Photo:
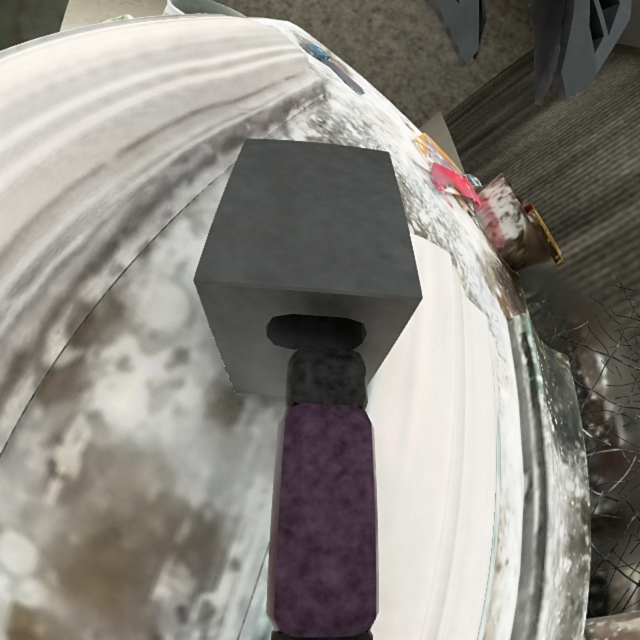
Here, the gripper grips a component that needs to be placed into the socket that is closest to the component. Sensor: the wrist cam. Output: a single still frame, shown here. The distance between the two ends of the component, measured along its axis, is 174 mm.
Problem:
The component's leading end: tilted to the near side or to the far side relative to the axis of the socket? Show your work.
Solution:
Leading end at (326, 354)
50 mm back along its center line: (322, 578)
If it were straight, that would be at (321, 574)
The difference has a component of 6.7 px to the near side
At about 1.05 px/mm, that's 6.7 / 1.05 = 6.4 mm
Its back end leans asin(6.4 / 50) = 7° that way, so its leading end points to the far side
So: far side

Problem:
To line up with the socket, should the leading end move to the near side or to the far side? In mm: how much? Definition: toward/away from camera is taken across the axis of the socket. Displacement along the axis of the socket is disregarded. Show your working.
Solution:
Leading end at (326, 354), socket at (316, 335)
Gap along the axis ≈ 1.2 mm
Pushed straight in, it lands at (326, 350)
Its miss has a component of 15.3 px to the far side
Scale that way ≈ 2.01 px/mm
Offset = 15.3 / 2.01 = 7.6 mm
So: near side, 7.6 mm
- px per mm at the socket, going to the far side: 2.2
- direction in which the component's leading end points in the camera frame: [0.02, -0.78, 0.63]
